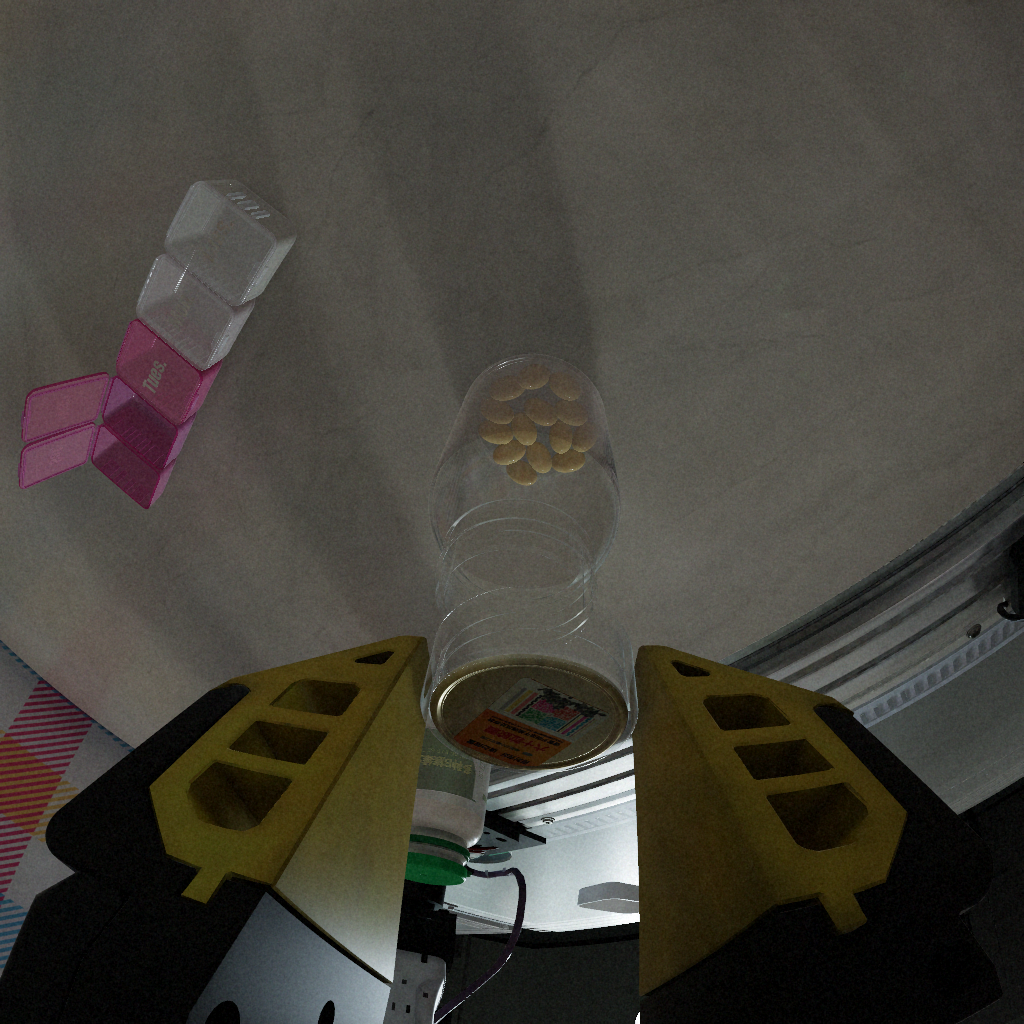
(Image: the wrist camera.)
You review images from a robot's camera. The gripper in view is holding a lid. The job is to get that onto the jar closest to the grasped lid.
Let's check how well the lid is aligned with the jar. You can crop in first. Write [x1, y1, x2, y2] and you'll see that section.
[410, 500, 720, 810]
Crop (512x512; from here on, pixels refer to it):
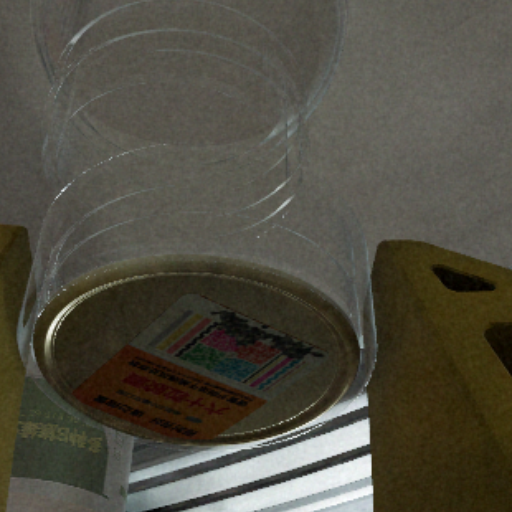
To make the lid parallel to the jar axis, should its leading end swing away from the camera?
no
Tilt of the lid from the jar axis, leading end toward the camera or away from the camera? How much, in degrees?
away, 3.0 degrees
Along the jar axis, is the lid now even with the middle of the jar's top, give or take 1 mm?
no
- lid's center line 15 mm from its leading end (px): (194, 368)
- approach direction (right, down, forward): [0.08, -0.57, 0.82]
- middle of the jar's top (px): (171, 174)
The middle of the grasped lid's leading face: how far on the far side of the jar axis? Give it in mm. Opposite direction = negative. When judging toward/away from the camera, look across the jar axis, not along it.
+2.6
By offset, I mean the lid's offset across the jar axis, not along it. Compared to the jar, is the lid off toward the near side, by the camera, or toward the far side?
Toward the far side, 2.6 mm.
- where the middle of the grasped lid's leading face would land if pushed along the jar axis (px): (207, 191)
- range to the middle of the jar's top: 10.8 cm
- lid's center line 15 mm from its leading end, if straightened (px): (194, 372)
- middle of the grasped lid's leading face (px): (202, 265)
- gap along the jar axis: 12.1 mm
